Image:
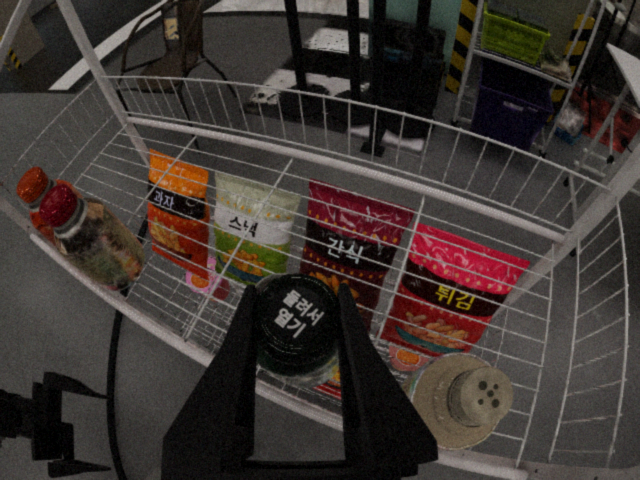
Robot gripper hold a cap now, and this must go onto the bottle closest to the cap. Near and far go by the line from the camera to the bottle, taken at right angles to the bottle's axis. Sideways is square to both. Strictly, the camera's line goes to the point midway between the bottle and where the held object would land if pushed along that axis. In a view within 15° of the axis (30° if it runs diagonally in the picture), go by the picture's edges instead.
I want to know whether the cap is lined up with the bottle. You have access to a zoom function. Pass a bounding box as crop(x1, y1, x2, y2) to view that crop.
crop(180, 220, 390, 430)
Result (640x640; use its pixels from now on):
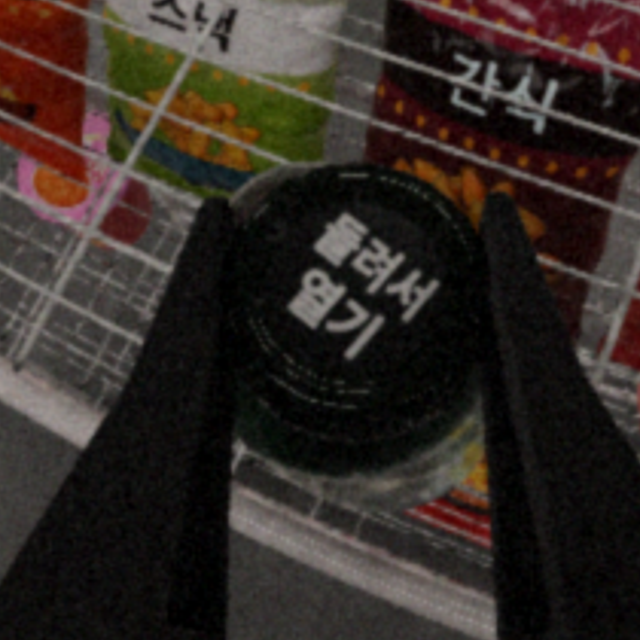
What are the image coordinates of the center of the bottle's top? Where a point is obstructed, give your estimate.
(301,247)
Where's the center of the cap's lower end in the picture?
(356,316)
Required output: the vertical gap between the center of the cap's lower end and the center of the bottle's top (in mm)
12.2 mm
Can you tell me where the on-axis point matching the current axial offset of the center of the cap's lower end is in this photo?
(286,221)
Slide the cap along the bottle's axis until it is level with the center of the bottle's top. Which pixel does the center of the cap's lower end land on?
(366,336)
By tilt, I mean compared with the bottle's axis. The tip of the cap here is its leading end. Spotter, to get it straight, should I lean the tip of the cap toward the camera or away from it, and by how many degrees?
Toward the camera, 4°
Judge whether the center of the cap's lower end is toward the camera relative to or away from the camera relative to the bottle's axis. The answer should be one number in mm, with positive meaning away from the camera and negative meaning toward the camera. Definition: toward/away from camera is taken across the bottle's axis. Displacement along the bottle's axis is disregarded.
-18.7
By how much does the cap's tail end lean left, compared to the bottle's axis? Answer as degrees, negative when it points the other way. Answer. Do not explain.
-6
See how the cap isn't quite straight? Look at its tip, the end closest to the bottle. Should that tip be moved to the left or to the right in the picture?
Right
